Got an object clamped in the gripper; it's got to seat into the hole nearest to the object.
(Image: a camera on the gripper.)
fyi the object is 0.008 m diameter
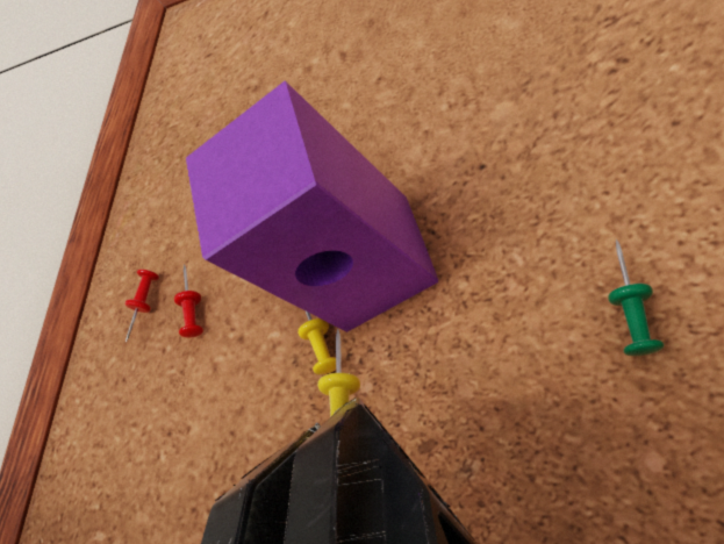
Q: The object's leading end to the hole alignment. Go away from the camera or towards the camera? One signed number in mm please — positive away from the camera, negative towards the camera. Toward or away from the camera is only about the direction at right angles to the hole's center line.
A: -0.1
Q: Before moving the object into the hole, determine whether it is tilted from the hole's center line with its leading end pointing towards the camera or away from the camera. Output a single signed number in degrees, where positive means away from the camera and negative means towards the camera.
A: 2
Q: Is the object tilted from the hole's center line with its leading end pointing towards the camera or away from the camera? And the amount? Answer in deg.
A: 2 deg away
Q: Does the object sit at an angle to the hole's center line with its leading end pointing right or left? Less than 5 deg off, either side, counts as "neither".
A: Right
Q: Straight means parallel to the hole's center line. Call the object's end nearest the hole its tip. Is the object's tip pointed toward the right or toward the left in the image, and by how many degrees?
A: Toward the right, 13°
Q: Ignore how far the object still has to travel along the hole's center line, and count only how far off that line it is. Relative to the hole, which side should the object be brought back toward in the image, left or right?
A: Right
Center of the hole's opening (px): (324, 269)
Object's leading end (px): (337, 328)
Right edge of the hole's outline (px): (353, 260)
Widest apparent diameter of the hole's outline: 59 px
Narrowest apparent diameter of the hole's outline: 33 px
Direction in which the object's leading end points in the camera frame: [-0.02, -0.86, 0.51]
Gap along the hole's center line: 14.2 mm
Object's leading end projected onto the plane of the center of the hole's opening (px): (321, 270)
